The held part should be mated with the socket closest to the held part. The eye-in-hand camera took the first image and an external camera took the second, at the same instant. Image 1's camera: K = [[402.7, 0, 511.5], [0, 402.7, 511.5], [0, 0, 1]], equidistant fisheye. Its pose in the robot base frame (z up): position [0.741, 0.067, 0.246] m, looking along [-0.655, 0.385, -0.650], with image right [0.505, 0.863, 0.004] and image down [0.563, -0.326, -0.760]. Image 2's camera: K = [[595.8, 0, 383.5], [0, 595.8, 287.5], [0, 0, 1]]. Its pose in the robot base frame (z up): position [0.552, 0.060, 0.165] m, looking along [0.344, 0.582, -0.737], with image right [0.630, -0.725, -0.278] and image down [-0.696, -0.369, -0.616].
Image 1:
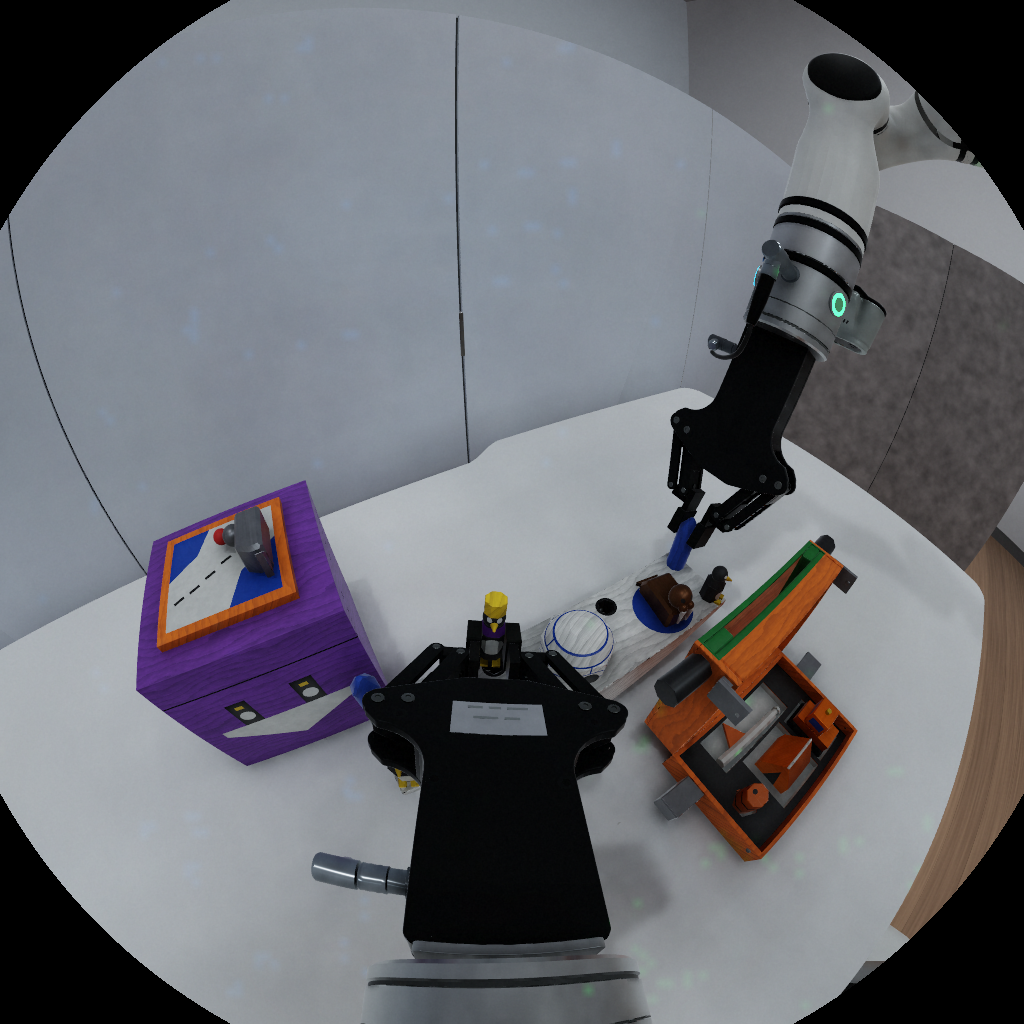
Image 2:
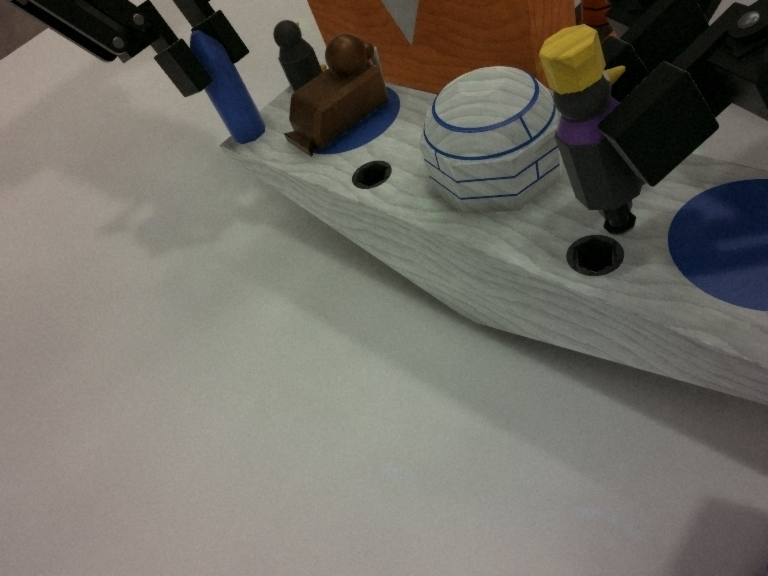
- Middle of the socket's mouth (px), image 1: (494, 665)
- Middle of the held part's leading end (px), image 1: (488, 667)
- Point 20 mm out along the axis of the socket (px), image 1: (492, 648)
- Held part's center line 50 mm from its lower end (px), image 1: (496, 601)
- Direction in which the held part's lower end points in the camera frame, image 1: [-0.11, 0.85, 0.51]
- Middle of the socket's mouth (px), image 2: (594, 255)
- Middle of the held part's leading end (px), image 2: (621, 228)
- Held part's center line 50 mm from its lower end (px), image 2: (569, 48)
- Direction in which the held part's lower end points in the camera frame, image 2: [0.46, 0.61, 0.65]
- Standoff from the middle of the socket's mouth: 8.9 mm
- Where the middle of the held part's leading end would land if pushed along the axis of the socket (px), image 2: (621, 252)
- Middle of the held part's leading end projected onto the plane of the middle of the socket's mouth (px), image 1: (488, 674)
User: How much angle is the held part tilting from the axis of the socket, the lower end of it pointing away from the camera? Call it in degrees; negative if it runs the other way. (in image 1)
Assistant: -8.9
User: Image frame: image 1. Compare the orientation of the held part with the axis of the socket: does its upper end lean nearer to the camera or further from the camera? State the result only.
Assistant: Further
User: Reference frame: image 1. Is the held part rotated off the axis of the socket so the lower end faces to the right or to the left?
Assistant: Left
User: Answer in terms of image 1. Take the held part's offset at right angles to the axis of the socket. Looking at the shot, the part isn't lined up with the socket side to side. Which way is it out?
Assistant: Left
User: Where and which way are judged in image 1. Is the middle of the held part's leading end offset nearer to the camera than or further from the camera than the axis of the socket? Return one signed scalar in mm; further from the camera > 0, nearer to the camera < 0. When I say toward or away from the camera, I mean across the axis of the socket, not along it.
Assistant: -5.3
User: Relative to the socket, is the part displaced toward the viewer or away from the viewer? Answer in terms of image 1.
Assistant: Toward the viewer
